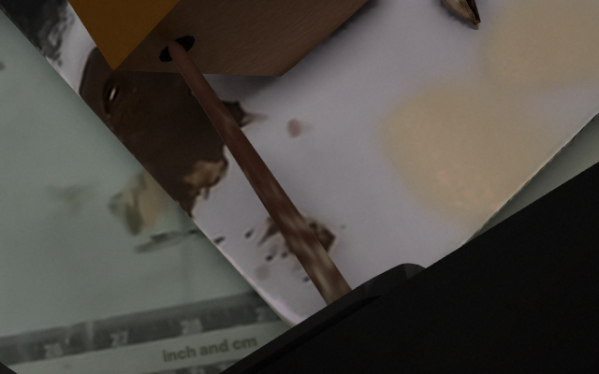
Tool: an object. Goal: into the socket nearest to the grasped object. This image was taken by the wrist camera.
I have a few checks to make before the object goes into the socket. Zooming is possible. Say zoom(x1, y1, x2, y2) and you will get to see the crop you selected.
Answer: zoom(50, 0, 260, 210)
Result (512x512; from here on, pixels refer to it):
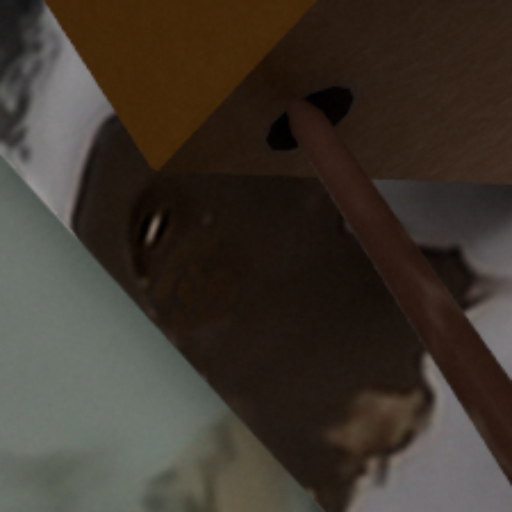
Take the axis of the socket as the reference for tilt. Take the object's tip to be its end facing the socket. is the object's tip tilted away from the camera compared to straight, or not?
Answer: no
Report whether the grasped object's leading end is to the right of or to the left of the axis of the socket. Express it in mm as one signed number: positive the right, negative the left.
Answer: -0.4
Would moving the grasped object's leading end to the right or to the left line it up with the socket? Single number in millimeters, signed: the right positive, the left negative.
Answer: +0.4
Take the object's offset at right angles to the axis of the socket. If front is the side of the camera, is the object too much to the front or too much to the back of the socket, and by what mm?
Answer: Too much to the front, 5.9 mm.
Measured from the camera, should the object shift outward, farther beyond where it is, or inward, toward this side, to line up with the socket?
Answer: Outward
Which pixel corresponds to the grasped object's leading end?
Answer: [294, 103]
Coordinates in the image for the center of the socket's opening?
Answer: [310, 119]
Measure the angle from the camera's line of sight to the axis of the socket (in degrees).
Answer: 66°
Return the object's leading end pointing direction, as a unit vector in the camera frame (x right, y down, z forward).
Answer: [-0.55, -0.83, 0.07]
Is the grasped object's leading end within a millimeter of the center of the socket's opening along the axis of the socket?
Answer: yes
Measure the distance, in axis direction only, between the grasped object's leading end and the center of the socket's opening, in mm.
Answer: 0.8 mm
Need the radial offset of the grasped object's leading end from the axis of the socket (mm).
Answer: 5.9 mm
